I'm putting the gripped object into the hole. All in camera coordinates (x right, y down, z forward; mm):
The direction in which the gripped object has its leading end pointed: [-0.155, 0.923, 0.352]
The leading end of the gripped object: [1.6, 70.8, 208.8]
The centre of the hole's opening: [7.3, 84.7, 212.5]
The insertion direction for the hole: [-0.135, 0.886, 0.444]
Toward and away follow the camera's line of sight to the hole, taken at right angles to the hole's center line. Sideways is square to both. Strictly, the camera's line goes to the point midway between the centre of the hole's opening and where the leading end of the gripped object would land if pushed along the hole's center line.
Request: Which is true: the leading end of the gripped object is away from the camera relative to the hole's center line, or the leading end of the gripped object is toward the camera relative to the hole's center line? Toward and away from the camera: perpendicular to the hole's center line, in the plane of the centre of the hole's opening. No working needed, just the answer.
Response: Away

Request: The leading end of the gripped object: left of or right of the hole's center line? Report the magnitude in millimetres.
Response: 8.0 mm left

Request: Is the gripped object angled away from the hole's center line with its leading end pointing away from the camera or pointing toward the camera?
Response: Toward
